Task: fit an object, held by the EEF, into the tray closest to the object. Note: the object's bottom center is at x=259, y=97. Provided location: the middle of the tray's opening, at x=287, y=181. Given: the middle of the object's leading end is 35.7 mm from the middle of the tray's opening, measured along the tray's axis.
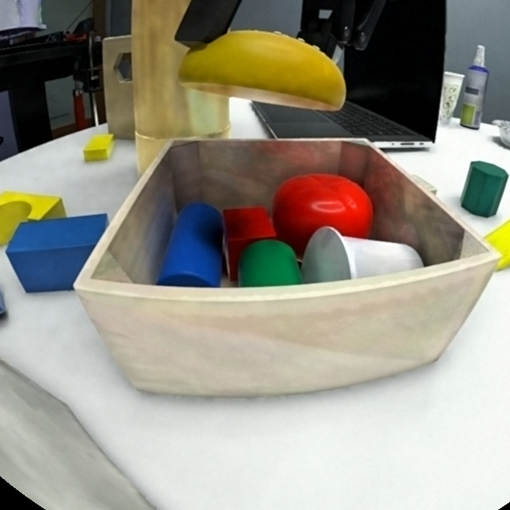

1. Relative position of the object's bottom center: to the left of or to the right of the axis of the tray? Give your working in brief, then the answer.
Bottom at x=259, y=97, tray at x=287, y=181
Gap along the axis ≈ 35.7 mm
Pushed straight in, it lands at x=257, y=179
Its miss has a component of 30.1 px to the left
Scale that way ≈ 2.32 px/mm
Offset = 30.1 / 2.32 = 13.0 mm
=> left

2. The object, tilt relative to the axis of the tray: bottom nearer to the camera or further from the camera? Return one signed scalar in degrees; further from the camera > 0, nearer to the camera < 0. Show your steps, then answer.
If it were straight, the object would be seen about 81° from end-on
It's seen about 94° from end-on
Its rear end leans 94 - 81 = 13° further from the camera, so its bottom points nearer to the camera
=> -13

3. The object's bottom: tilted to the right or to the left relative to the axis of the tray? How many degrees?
7 degrees left
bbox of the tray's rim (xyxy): [89, 139, 490, 279]
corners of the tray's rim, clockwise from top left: x=174, y=139, x=363, y=141, x=490, y=251, x=89, y=279
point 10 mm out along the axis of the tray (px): x=288, y=160
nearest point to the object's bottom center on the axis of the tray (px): x=292, y=99
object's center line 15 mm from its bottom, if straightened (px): x=260, y=59
